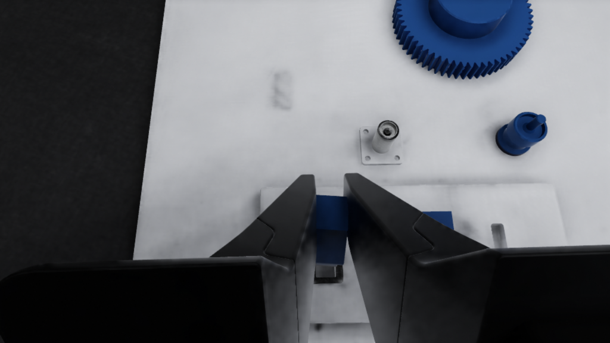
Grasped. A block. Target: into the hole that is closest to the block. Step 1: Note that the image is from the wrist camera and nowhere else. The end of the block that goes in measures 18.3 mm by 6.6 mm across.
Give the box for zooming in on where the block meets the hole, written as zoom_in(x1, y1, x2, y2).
zoom_in(260, 200, 380, 320)
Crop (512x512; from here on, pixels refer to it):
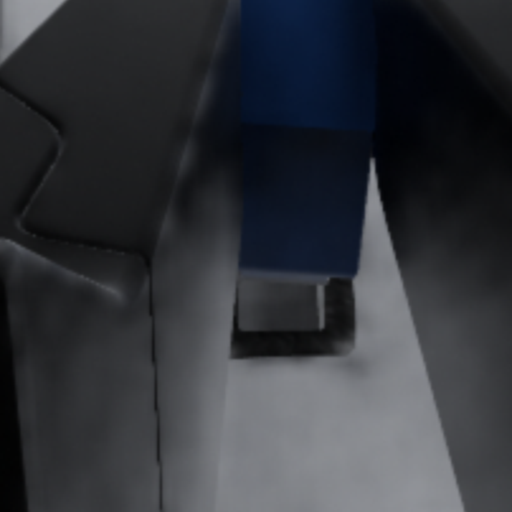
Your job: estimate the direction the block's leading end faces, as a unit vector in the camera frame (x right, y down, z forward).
[0.02, 0.43, 0.90]
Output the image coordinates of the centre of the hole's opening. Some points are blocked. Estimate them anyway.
(278,215)
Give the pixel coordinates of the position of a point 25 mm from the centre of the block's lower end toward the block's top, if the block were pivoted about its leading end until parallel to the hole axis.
(309,106)
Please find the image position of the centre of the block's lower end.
(289,163)
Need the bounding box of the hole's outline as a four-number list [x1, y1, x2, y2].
[232, 104, 326, 332]
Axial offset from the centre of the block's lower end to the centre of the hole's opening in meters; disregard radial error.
Can't tell exactly from nearly end-on: roughly 0.0070 to 0.0230 m. A look from the side would help.
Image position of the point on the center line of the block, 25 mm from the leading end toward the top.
(303,59)
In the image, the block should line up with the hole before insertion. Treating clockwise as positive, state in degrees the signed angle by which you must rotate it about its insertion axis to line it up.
-4.9°
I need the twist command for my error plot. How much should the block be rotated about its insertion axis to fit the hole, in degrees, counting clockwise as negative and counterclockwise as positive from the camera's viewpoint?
4.9°
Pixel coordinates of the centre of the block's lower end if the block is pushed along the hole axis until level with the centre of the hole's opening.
(279,191)
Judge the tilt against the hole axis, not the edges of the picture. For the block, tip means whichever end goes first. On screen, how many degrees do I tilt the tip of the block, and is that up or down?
6.9°, up
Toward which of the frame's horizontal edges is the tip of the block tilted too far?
Toward the bottom edge
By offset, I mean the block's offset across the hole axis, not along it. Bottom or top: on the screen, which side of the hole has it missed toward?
top
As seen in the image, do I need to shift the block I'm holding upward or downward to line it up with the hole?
downward
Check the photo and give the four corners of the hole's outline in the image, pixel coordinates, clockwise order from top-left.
(232,106), (317,104), (326,330), (237,332)
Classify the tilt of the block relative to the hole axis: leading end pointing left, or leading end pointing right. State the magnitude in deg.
right, 0.6°
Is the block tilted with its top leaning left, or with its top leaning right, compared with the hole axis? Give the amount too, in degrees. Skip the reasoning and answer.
left, 0.6°
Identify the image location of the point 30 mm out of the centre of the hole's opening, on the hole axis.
(297,166)
